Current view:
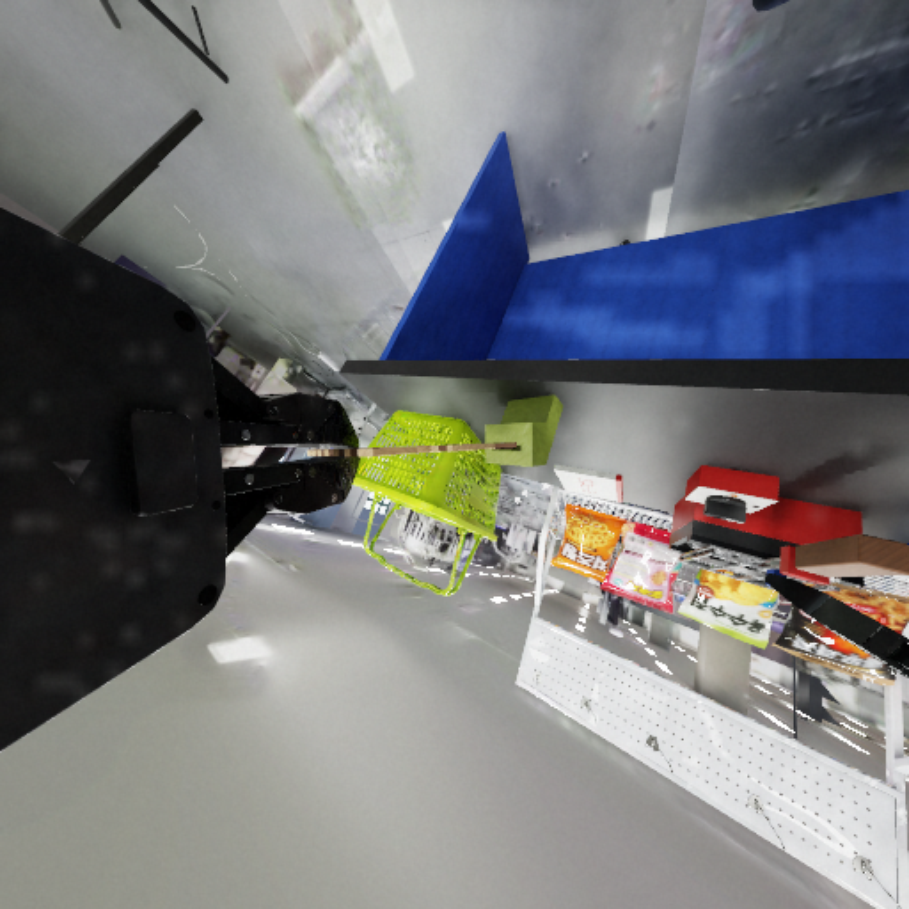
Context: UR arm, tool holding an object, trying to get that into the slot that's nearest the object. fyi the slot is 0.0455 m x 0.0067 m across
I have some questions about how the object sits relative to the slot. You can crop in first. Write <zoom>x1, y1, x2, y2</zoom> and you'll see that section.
<zoom>350, 320, 550, 520</zoom>
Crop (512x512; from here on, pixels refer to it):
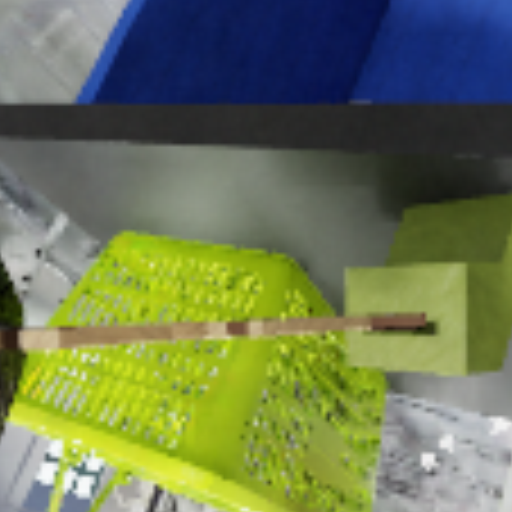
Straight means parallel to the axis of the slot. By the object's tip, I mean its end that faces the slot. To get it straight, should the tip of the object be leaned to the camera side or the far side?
Lean it 1.9° to the camera side.
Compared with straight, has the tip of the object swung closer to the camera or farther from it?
farther
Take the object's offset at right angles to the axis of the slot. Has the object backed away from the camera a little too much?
Yes
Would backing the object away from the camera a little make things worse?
Yes
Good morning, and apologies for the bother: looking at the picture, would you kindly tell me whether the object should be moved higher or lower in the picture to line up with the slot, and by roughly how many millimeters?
Lower, by 4.4 mm
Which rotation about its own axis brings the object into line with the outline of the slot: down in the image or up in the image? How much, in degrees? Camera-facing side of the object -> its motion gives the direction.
down, 1.9 deg
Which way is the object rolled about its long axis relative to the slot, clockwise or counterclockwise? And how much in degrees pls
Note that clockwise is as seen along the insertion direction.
counterclockwise, 1.9 deg
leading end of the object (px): x=366, y=320
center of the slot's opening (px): x=398, y=327
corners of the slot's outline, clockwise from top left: x=362, y=319, x=437, y=321, x=437, y=335, x=362, y=332
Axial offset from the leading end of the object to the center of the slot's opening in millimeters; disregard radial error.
Hard to tell from this far: probably 0 to 20 mm. A closer look would help.
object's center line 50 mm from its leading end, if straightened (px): x=291, y=324
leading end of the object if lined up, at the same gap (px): x=382, y=328
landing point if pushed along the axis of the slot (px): x=382, y=319
